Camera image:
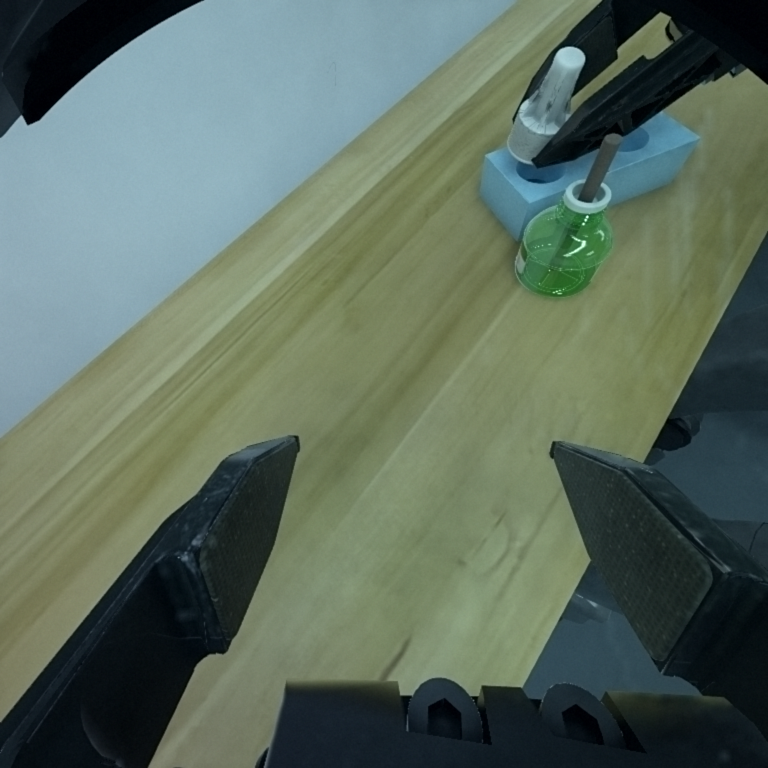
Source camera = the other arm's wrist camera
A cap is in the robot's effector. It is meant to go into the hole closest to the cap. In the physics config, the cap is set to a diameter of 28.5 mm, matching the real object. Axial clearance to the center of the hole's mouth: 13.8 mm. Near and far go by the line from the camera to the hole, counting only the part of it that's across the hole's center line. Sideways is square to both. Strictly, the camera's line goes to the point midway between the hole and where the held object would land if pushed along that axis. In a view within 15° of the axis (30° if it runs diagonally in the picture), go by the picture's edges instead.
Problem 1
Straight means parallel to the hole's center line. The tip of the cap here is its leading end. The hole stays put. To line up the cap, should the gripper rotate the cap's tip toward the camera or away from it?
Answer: Rotate the tip 6° toward the camera.
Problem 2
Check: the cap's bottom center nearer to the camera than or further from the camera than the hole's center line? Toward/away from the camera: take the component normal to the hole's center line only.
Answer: nearer
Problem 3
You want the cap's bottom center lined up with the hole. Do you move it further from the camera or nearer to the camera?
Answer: further
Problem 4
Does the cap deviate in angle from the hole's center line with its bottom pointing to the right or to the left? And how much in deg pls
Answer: left, 9°
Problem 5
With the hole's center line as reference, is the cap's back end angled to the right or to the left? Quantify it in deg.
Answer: right, 9°
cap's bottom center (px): (531, 145)
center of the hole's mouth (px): (541, 167)
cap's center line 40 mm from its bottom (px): (568, 62)
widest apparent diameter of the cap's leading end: 50 px
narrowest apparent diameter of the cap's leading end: 37 px
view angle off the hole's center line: 58°
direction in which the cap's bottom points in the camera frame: [0.00, 0.27, 0.96]
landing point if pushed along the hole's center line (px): (525, 169)
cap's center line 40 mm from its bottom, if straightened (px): (555, 55)
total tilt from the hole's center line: 11°
